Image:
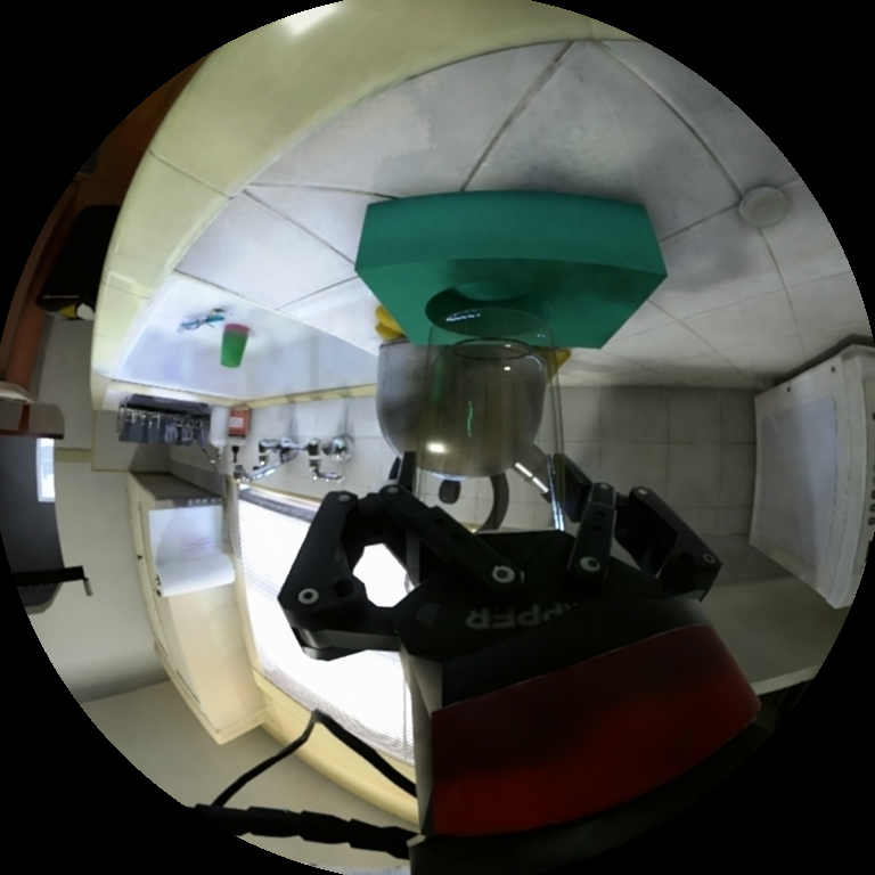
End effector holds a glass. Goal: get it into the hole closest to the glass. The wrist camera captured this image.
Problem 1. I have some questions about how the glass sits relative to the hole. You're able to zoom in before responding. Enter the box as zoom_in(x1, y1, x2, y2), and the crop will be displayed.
zoom_in(270, 150, 730, 610)
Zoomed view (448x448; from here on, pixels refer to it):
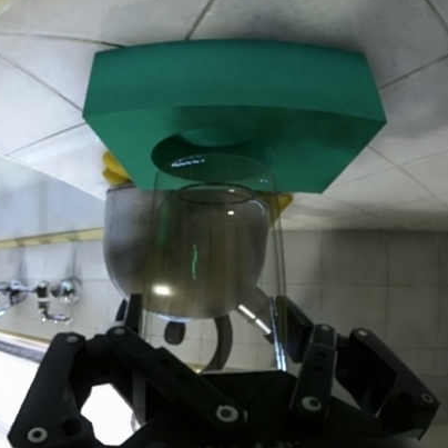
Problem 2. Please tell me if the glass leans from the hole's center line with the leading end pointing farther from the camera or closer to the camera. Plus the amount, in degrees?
4° closer
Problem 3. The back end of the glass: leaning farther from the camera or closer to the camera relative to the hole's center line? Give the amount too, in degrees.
4° farther
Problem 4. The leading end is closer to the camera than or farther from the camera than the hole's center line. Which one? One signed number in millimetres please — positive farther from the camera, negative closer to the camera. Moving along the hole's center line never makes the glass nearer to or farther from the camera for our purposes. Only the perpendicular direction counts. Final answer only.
-7.2
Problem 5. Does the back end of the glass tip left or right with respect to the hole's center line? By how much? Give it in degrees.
1° right
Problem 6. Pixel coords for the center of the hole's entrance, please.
(213, 160)
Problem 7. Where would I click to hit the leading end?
(214, 172)
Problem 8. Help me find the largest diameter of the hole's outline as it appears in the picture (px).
125
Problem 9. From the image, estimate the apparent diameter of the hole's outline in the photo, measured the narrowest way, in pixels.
54
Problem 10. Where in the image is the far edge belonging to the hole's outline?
(213, 182)
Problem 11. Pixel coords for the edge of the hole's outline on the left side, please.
(152, 161)
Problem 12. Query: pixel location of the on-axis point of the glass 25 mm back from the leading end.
(215, 218)
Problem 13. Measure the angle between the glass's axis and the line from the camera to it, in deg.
71
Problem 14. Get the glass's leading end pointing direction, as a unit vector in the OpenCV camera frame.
[0.02, -1.00, -0.03]
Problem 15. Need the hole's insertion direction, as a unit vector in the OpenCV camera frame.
[0.04, -1.00, 0.04]
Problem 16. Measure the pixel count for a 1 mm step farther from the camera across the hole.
0.7
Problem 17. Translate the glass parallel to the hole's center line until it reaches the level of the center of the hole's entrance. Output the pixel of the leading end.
(214, 154)
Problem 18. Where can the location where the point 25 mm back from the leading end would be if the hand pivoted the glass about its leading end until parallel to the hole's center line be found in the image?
(214, 217)
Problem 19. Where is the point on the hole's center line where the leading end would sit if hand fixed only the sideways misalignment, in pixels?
(213, 177)
